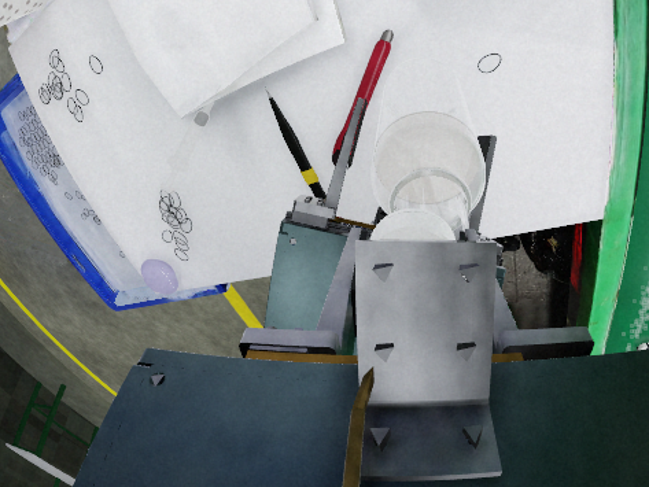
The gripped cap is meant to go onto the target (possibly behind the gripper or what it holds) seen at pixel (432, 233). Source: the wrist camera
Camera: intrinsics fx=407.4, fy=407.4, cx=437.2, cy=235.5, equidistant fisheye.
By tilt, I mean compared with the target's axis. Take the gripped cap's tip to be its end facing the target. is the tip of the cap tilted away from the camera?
yes
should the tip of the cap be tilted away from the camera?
no
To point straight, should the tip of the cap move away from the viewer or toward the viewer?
toward
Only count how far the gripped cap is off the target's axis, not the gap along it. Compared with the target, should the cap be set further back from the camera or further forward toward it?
Further forward
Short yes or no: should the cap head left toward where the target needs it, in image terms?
No
